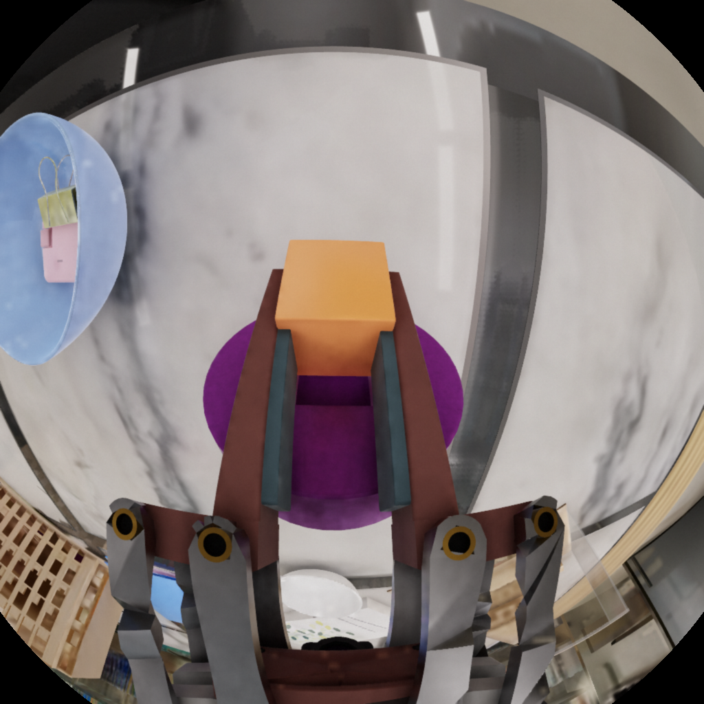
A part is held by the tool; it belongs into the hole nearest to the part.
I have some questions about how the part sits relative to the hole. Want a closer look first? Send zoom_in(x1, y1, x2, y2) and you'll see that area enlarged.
zoom_in(210, 210, 450, 450)
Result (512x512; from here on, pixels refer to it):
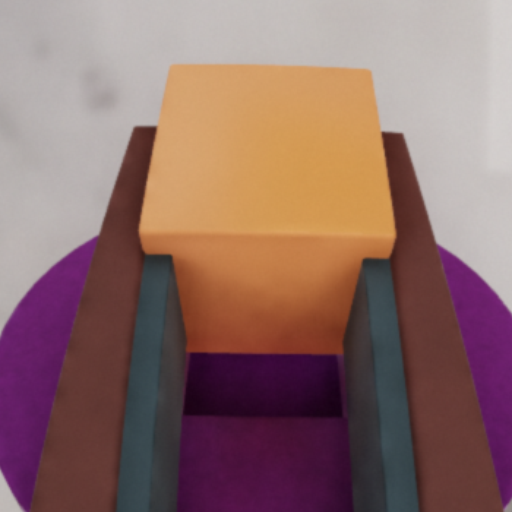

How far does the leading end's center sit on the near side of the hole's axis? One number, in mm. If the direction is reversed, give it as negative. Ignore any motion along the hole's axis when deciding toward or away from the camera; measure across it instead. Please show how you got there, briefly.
Leading end at (265, 268), hole at (263, 343)
Gap along the axis ≈ 15.9 mm
Pushed straight in, it lands at (263, 342)
Its miss has a component of 0.3 px to the far side
Scale that way ≈ 4.18 px/mm
Offset = 0.3 / 4.18 = 0.1 mm
Answer: -0.1

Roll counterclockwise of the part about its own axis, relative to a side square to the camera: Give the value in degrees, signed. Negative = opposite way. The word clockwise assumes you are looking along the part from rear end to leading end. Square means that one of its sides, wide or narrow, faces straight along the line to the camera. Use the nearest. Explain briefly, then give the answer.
Across its leading end, its midline runs from (175, 267) to (354, 270)
Square to the camera, that would run from (175, 266) to (355, 271)
So it's rolled about 1° counterclockwise
Answer: +1

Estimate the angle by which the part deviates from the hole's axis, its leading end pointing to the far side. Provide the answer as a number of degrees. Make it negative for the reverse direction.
+16

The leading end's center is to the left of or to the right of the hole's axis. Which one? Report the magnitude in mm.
Right, 0.1 mm

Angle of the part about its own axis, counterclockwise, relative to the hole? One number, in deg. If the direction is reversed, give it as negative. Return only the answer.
0
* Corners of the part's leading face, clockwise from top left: (183, 194), (348, 198), (361, 356), (166, 353)
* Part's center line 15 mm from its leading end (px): (267, 203)
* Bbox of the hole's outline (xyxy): [165, 281, 359, 417]
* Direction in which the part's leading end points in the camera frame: [-0.06, 0.54, 0.84]
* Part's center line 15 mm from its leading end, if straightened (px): (266, 183)
